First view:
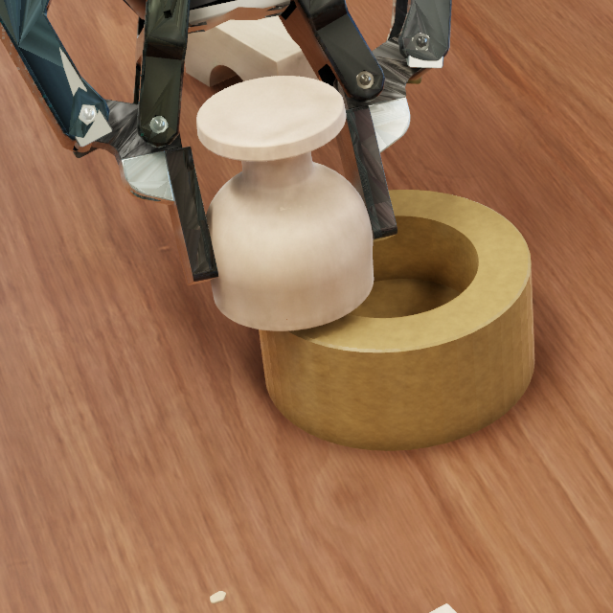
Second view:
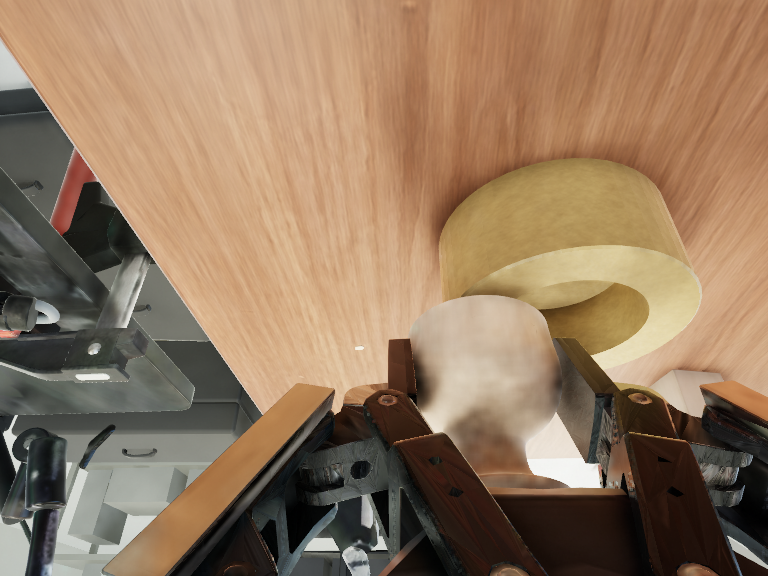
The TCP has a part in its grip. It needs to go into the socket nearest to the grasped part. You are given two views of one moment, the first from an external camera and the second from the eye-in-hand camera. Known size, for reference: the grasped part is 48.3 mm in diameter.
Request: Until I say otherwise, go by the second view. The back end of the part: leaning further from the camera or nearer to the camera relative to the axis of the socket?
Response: Nearer
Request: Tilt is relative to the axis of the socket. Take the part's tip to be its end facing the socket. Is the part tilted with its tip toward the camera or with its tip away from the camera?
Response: It's tilted 3° with its tip away from the camera.
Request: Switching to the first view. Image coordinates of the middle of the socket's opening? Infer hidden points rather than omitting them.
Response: [390, 265]
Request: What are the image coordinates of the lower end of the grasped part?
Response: [293, 286]
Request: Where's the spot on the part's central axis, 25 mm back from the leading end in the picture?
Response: [283, 212]
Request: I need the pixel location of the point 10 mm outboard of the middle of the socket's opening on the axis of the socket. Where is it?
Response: [388, 237]
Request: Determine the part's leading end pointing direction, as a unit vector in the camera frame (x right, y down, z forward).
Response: [0.11, 0.83, 0.54]
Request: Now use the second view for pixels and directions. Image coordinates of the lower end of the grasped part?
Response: [476, 336]
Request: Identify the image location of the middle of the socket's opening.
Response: [566, 325]
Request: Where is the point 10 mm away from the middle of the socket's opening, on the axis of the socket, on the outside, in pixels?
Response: [572, 352]
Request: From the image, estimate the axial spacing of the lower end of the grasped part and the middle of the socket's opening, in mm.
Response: 2.5
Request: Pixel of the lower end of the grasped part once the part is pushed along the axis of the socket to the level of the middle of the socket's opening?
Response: [475, 330]
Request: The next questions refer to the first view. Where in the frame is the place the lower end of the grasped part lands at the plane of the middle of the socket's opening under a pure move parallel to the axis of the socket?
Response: [294, 293]
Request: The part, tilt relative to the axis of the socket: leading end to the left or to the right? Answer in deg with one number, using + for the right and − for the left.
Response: 1
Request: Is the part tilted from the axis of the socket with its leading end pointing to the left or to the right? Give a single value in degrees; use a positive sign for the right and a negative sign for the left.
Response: 1
